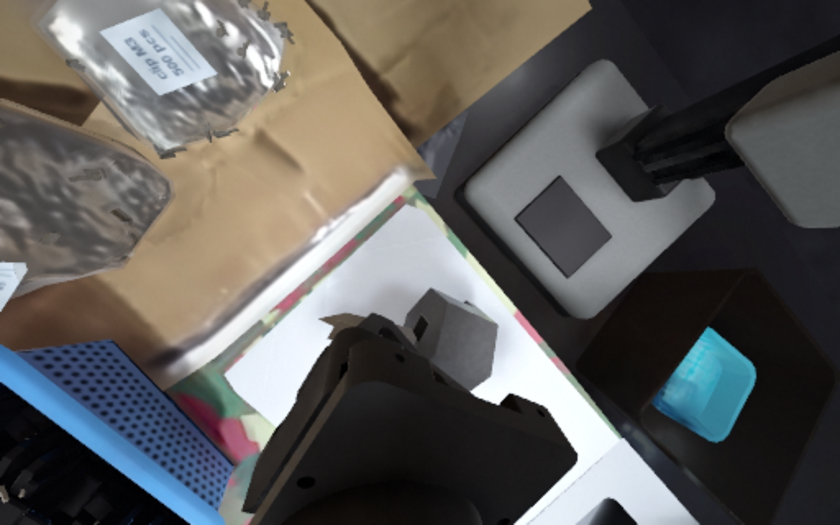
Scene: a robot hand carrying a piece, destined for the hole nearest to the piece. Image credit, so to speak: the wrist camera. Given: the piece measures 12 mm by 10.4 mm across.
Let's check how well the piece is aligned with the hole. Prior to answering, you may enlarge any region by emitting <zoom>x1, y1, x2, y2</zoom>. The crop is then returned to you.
<zoom>310, 290, 480, 460</zoom>
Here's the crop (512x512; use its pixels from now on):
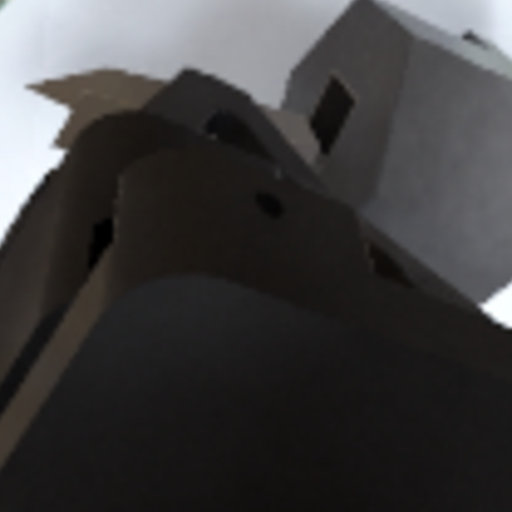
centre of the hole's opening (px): x=325, y=123
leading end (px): x=298, y=153
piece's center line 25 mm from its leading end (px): x=194, y=131
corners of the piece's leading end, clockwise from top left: x=303, y=114, x=322, y=148, x=291, y=194, x=274, y=158
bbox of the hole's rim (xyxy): [296, 72, 355, 178]
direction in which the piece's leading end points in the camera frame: [0.76, 0.32, 0.56]
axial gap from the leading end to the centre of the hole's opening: 2.5 mm
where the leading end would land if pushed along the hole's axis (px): x=308, y=157
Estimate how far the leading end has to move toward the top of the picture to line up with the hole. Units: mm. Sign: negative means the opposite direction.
7.6
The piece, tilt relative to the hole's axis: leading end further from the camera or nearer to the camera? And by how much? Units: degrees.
13 degrees further
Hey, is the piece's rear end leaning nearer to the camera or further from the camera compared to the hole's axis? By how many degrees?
13 degrees nearer
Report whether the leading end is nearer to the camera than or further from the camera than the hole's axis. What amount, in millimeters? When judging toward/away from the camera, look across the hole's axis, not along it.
Hard to tell from this view: probably between 4.0 mm nearer and 7.0 mm further. I'd look again from closer, or from another side.
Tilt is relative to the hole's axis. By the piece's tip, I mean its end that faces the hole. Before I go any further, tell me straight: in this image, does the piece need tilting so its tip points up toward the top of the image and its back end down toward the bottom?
No
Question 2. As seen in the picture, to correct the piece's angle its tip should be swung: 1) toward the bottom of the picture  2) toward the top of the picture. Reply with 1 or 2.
1
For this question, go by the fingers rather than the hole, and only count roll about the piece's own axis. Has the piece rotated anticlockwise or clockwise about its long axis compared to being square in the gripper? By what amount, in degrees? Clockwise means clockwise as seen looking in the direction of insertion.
Can't tell exactly from this view: somewhere between 28 degrees clockwise and 10 degrees anticlockwise. A closer look or another angle would help.
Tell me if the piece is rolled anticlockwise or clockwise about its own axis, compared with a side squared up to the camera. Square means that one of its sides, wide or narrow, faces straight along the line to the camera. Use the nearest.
clockwise
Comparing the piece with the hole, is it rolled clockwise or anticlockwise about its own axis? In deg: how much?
Unclear from this view: somewhere between 39 degrees clockwise and 1 degree clockwise. I'd look again from closer, or from another side.
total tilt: 15 degrees
